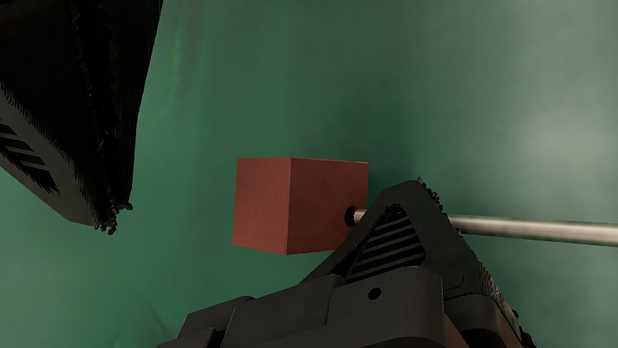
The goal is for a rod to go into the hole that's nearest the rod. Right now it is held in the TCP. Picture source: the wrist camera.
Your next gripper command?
Move the rod 2 mm away from the camera. Then push it straight in.

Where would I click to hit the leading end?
[358, 216]

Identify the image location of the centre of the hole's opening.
[352, 216]

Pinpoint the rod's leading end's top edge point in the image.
[358, 208]

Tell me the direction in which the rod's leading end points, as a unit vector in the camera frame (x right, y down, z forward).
[-0.73, 0.07, 0.68]

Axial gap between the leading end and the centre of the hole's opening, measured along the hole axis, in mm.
5 mm

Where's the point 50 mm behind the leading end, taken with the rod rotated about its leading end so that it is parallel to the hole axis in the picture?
[469, 227]

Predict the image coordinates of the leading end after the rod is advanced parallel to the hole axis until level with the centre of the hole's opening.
[349, 216]

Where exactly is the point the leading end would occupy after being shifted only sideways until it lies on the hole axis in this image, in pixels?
[361, 217]
